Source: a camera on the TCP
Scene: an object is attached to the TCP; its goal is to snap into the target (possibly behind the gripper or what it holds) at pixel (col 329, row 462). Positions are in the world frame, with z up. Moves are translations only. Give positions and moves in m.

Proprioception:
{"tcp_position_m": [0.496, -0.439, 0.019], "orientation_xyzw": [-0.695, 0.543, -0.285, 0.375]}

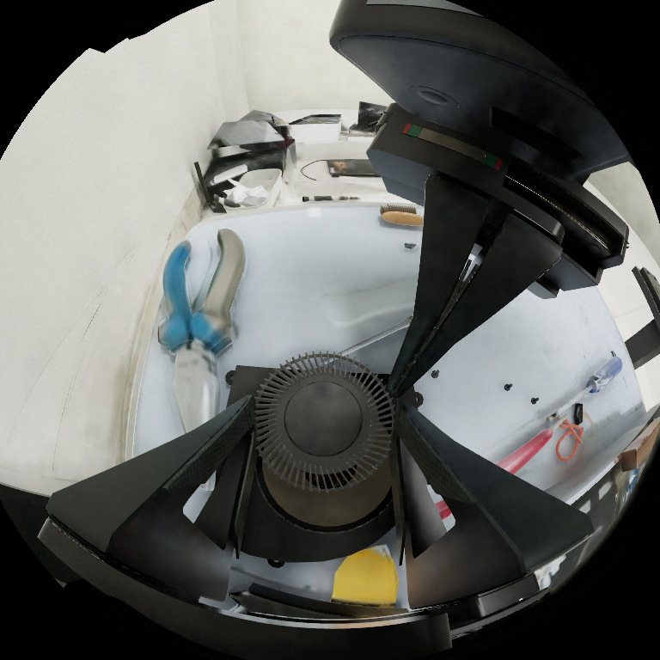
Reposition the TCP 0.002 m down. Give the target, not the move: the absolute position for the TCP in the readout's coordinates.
[0.496, -0.439, 0.017]

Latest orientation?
[-0.695, 0.543, -0.285, 0.375]
